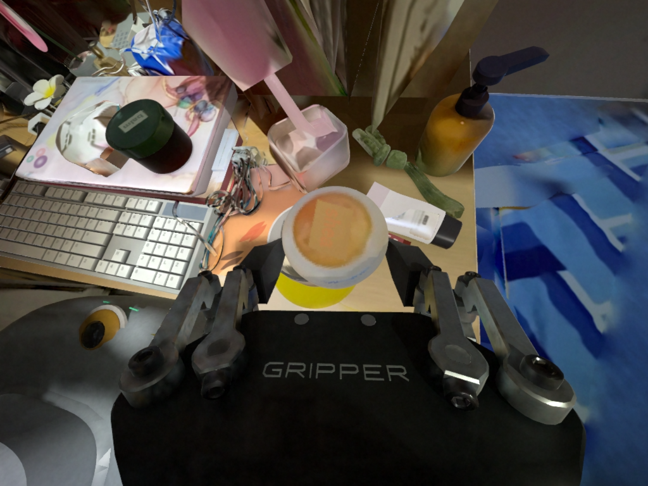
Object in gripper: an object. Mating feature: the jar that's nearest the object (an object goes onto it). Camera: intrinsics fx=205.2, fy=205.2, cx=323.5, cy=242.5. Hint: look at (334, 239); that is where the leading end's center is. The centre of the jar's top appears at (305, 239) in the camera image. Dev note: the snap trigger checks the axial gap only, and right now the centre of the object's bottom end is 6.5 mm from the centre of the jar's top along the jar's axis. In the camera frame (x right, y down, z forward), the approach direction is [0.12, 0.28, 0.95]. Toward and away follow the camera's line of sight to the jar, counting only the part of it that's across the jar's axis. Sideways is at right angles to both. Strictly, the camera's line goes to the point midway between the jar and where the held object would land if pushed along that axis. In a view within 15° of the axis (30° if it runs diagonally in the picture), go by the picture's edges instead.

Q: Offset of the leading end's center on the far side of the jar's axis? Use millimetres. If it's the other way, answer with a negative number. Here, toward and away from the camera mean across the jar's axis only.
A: -12.6
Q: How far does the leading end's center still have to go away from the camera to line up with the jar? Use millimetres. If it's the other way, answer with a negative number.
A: +12.6
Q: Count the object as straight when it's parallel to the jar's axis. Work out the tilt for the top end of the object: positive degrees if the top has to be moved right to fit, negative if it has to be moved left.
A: -3°
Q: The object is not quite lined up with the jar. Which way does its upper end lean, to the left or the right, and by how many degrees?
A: To the right, 3°
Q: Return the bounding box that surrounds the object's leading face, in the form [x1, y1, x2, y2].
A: [287, 196, 383, 288]
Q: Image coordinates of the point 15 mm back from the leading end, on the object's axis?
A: (334, 233)
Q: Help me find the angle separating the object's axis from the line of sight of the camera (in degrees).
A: 16 degrees
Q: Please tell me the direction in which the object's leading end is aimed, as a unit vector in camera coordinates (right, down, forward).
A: [0.05, 0.27, 0.96]
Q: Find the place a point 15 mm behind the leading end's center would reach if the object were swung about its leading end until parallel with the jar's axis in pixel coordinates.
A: (332, 232)
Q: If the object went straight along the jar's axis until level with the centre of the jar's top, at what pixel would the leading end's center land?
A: (335, 242)
